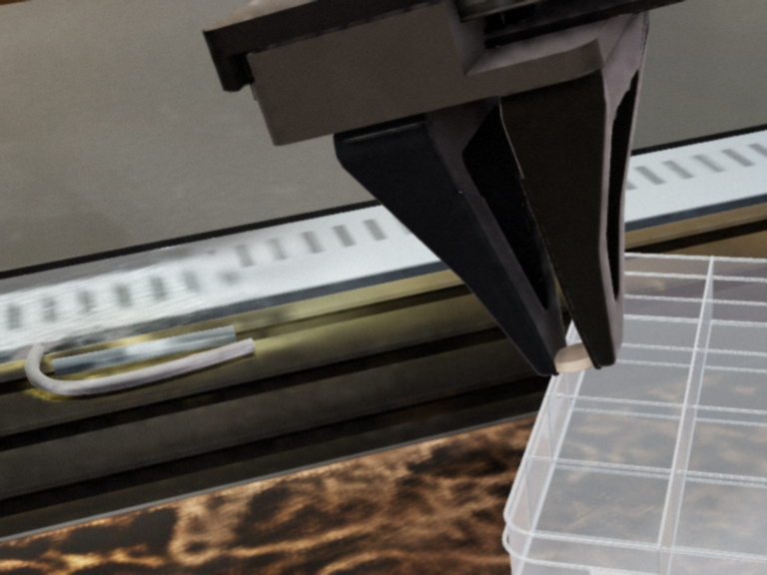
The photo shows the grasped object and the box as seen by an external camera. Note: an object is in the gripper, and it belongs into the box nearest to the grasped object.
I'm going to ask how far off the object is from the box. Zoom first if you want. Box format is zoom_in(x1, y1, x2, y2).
zoom_in(357, 165, 767, 575)
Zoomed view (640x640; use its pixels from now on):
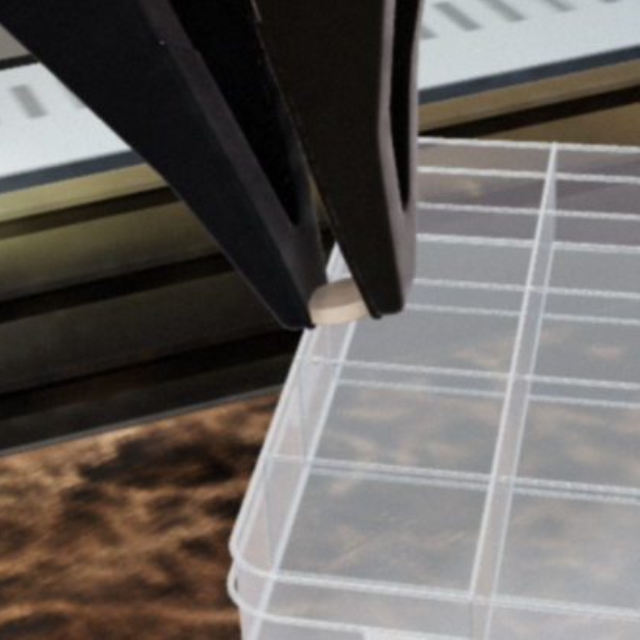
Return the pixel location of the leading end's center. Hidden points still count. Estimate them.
(348, 315)
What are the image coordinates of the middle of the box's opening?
(414, 323)
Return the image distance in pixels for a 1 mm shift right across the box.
6.8
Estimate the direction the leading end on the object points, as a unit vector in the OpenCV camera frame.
[0.29, 0.93, 0.22]
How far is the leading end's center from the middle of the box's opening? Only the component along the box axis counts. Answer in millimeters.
2 mm
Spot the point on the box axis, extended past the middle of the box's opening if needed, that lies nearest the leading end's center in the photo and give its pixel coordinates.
(414, 310)
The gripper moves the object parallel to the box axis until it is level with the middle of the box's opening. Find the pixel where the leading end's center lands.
(348, 328)
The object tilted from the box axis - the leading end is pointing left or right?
right
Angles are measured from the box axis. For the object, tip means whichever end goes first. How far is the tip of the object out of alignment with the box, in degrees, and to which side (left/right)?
13 degrees, right
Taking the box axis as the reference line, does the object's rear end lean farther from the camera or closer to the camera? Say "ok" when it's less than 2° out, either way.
farther
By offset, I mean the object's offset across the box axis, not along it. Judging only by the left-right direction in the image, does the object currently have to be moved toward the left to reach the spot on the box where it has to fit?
No
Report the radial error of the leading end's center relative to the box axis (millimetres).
10 mm
